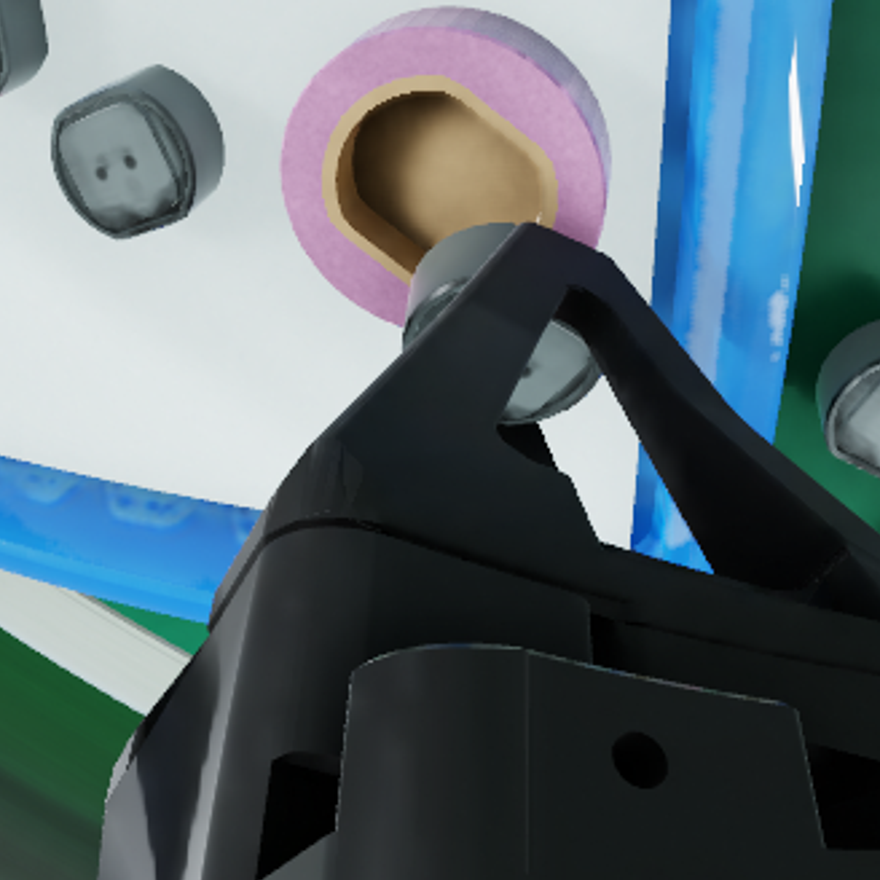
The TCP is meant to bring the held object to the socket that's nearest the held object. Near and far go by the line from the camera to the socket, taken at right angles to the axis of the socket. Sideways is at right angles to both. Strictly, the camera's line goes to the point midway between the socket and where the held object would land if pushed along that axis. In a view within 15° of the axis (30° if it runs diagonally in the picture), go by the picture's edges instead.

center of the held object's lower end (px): x=506, y=296

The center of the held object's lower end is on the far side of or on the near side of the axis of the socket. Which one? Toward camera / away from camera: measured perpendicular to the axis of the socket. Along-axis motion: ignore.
far side
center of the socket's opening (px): x=436, y=192

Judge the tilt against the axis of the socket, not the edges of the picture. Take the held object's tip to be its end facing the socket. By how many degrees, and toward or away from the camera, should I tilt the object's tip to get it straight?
7.2 degrees, away from the camera.

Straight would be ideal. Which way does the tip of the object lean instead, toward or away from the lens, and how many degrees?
Toward the lens, 7.2°
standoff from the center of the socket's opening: 0.41 cm
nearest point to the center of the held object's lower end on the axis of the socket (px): x=430, y=203

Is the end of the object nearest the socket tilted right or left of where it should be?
left

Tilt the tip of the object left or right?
Right
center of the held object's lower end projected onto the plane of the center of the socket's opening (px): x=510, y=283
